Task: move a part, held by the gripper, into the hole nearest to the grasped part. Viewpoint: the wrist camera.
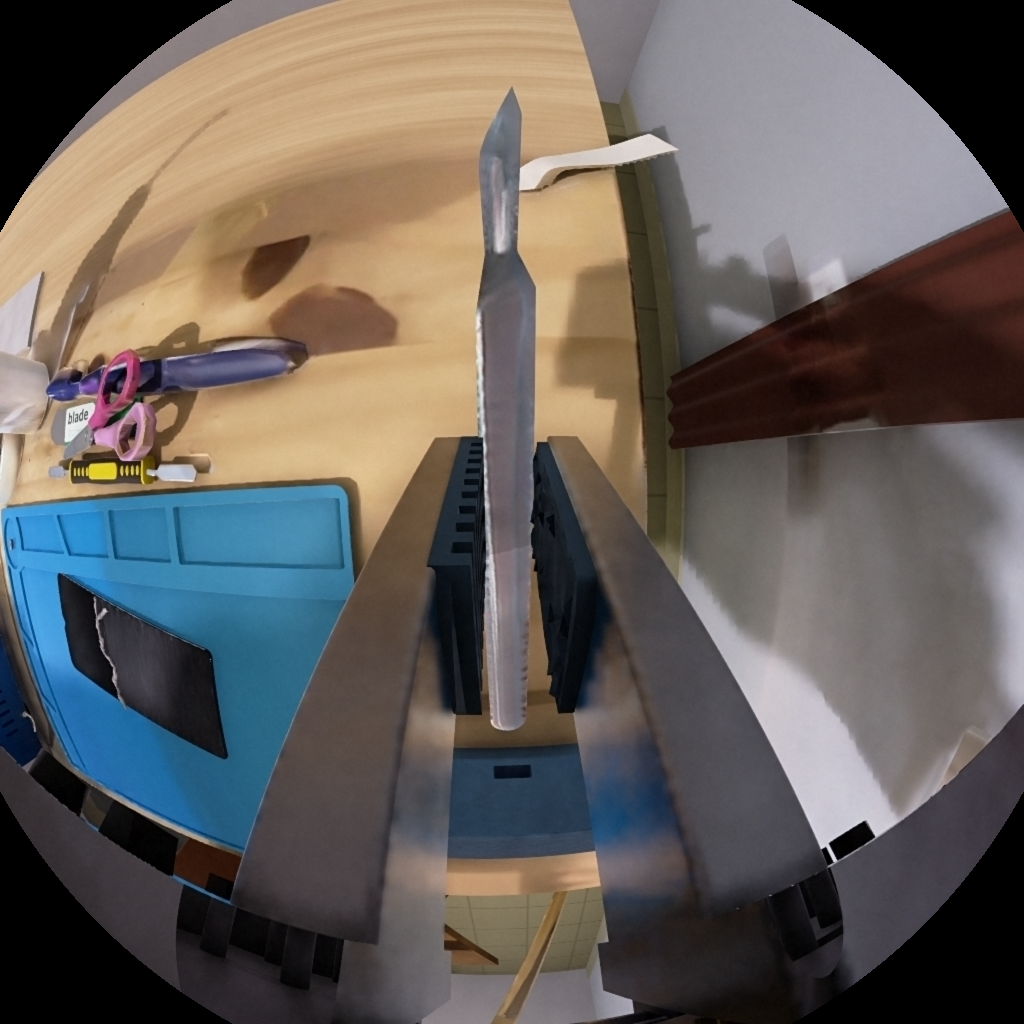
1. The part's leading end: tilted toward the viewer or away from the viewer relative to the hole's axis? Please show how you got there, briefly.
Leading end at (507,728)
50 mm back along its center line: (505,588)
If it were straight, that would be at (505,594)
The difference has a component of 6.4 px away from the viewer
At about 2.85 px/mm, that's 6.4 / 2.85 = 2.2 mm
Its back end leans asin(2.2 / 50) = 3° that way, so its leading end points toward the viewer
Answer: Toward

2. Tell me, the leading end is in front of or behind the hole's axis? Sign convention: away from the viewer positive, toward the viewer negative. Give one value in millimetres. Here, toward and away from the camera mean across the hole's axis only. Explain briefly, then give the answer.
Leading end at (507,728), hole at (512,771)
Gap along the axis ≈ 32.0 mm
Pushed straight in, it lands at (508,775)
Its miss has a component of 4.1 px toward the viewer
Scale that way ≈ 2.4 px/mm
Offset = 4.1 / 2.4 = 1.7 mm
Answer: -1.7
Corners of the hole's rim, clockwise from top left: (493,765), (530,764), (532,777), (493,778)
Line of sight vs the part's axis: 36 degrees
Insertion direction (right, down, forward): [0.00, 0.90, 0.44]
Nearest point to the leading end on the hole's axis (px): (512,723)
